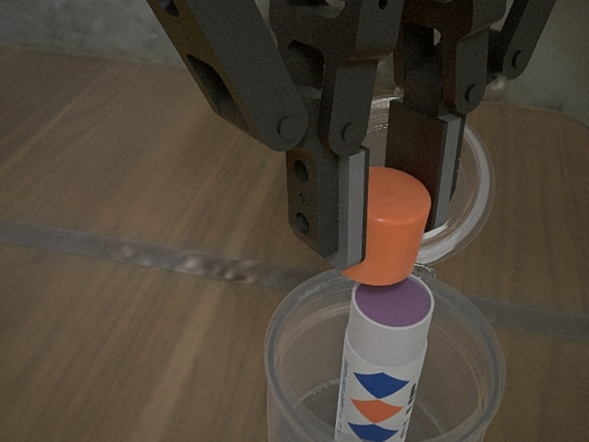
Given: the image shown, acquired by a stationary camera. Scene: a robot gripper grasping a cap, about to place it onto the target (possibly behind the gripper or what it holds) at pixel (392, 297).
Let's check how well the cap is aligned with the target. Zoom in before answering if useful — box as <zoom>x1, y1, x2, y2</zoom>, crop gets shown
<zoom>250, 180, 510, 440</zoom>
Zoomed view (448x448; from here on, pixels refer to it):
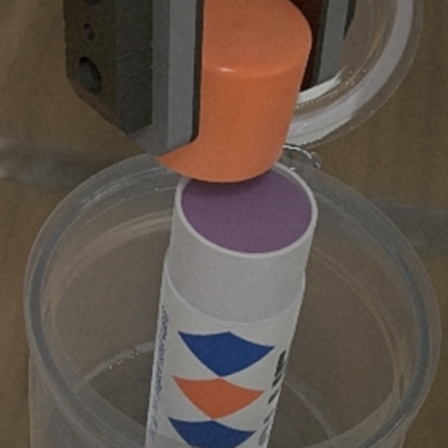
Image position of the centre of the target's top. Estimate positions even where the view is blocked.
(245, 202)
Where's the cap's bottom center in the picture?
(209, 128)
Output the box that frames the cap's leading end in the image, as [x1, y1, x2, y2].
[135, 80, 284, 182]
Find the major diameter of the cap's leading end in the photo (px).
151 px
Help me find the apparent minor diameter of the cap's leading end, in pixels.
99 px
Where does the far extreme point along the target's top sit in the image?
(251, 153)
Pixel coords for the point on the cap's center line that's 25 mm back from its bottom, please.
(233, 19)
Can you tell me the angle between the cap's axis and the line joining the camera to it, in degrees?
48 deg
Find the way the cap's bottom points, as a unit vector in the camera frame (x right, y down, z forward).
[-0.08, 0.76, 0.64]
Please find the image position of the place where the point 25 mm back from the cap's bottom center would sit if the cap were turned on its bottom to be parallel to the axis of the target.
(223, 19)
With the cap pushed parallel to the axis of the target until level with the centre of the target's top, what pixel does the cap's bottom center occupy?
(206, 153)
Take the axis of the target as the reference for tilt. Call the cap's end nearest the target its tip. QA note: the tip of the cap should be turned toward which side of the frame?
Right
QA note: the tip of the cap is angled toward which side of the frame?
Left
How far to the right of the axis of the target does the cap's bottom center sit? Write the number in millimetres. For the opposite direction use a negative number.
-8.2
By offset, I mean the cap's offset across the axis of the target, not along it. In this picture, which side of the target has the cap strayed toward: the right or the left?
It has strayed toward the left.
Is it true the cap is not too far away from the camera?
No
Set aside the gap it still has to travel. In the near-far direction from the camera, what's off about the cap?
It's too far from the camera.
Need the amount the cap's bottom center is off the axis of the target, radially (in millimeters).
13.5 mm
